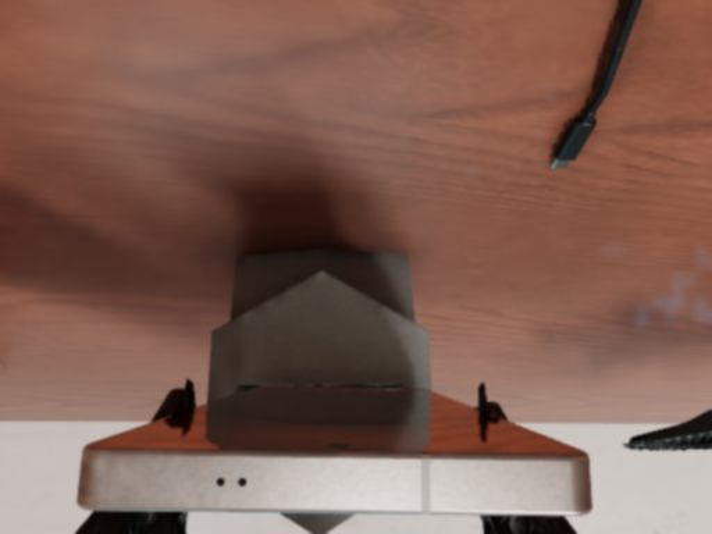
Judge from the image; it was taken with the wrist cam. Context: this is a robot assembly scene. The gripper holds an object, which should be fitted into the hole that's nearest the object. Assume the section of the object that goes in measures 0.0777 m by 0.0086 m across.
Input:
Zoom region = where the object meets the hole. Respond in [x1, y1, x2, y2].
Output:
[100, 70, 530, 500]
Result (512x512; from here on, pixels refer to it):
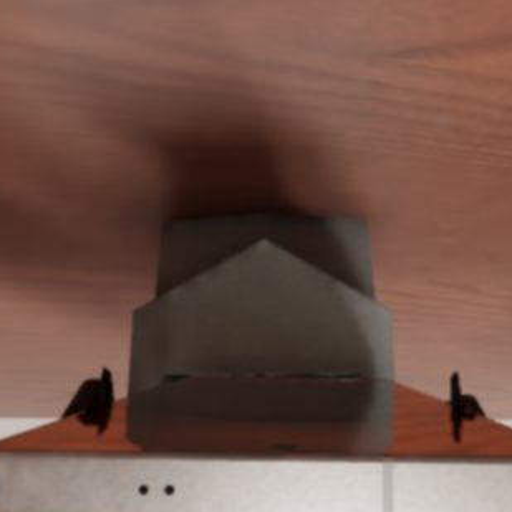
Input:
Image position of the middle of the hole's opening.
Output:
(262, 386)
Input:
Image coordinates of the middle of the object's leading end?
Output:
(288, 387)
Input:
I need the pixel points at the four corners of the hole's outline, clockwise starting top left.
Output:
(163, 374), (360, 373), (361, 398), (162, 400)
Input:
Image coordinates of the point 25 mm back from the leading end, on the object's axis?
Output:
(287, 393)
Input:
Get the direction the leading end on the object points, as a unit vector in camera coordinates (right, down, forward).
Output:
[-0.02, 0.18, 0.98]
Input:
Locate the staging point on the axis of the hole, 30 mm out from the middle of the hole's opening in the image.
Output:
(259, 385)
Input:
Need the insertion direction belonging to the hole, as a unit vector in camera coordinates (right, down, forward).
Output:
[-0.03, 0.26, 0.96]
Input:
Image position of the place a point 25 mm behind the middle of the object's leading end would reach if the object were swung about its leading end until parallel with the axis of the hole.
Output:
(288, 386)
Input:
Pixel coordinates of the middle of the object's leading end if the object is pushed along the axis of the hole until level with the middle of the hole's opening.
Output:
(288, 387)
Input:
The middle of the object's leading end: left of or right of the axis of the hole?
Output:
Right
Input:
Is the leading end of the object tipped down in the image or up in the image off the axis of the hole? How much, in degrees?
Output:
5° up
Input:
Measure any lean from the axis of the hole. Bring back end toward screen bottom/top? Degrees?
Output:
Toward screen top, 5°
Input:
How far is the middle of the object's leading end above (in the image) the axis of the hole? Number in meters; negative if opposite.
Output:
0.000
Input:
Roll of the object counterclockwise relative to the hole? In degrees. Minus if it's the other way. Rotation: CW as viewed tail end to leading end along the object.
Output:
-1
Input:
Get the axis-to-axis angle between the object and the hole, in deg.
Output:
5
